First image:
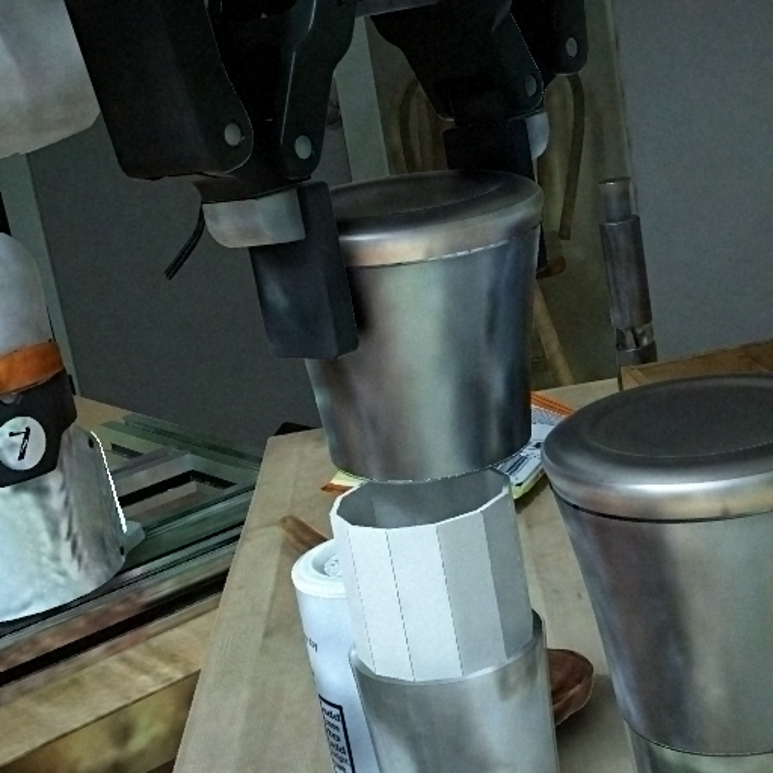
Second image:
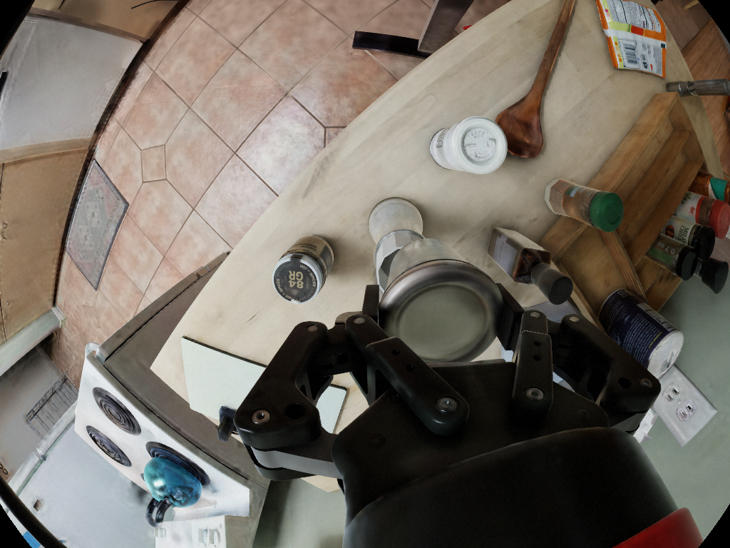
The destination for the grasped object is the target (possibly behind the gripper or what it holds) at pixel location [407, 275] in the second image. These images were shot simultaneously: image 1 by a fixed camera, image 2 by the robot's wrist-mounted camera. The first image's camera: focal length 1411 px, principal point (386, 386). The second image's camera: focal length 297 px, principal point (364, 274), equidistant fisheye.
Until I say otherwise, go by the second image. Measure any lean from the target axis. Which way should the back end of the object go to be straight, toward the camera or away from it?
Toward the camera, by 3.4°.
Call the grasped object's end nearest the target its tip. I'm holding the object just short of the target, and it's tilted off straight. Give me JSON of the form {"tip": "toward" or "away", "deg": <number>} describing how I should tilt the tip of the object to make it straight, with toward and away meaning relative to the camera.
{"tip": "away", "deg": 3.4}
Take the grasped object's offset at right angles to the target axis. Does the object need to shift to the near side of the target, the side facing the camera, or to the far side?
far
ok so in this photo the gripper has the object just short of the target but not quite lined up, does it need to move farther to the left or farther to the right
farther to the left
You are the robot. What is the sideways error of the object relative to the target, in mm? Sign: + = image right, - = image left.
+12.9 mm
